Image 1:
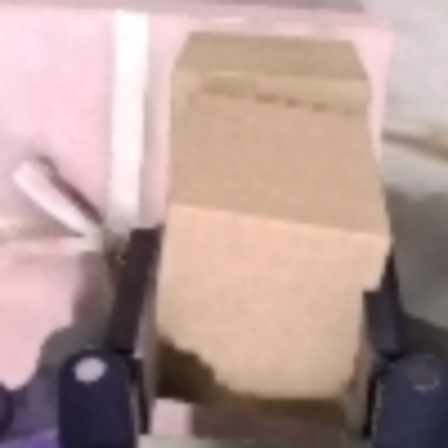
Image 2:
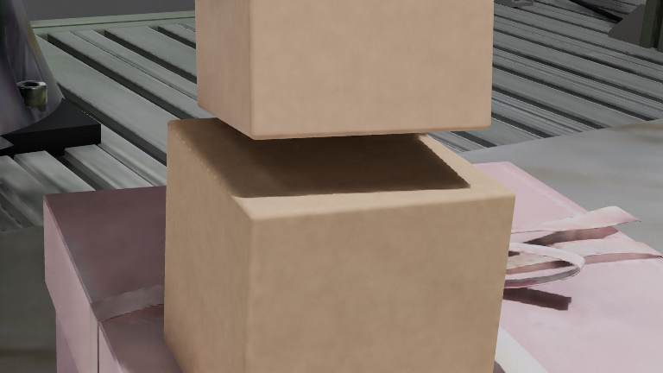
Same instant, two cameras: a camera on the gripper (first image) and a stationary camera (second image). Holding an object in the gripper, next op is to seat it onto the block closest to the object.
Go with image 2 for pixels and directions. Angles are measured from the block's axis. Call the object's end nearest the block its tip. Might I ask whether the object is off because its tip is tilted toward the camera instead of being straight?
Yes

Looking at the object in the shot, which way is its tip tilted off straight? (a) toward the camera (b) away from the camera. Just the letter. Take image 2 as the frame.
a

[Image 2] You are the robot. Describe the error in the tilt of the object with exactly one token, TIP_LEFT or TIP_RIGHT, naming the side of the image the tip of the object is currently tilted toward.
TIP_RIGHT
